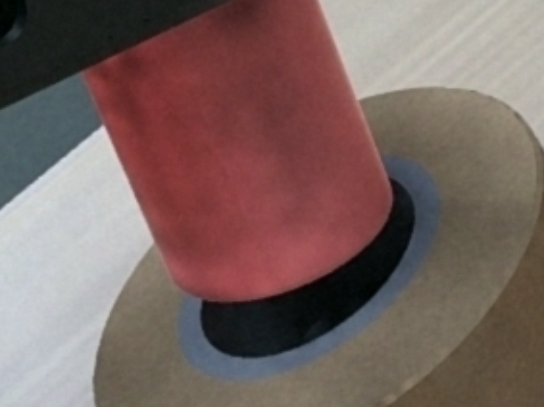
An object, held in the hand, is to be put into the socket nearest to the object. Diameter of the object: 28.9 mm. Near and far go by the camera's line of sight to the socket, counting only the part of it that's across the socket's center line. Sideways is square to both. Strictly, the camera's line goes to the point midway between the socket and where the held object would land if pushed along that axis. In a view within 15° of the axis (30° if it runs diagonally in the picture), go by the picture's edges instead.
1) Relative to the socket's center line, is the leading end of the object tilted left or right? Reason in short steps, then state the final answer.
Leading end at (281, 234)
20 mm back along its center line: (223, 93)
If it were straight, that would be at (191, 116)
The difference has a component of 39.7 px right
At about 8.65 px/mm, that's 39.7 / 8.65 = 4.6 mm
Its top leans asin(4.6 / 20) = 13° that way, so its leading end points left
So: Left
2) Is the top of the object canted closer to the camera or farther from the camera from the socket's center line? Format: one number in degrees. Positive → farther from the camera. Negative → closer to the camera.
3
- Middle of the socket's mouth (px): (305, 262)
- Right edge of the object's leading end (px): (387, 184)
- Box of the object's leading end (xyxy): [170, 170, 394, 306]
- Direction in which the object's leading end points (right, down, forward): [0.32, 0.82, 0.47]
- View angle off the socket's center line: 58°
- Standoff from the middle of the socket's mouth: 5.5 mm
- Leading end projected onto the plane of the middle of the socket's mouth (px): (304, 265)
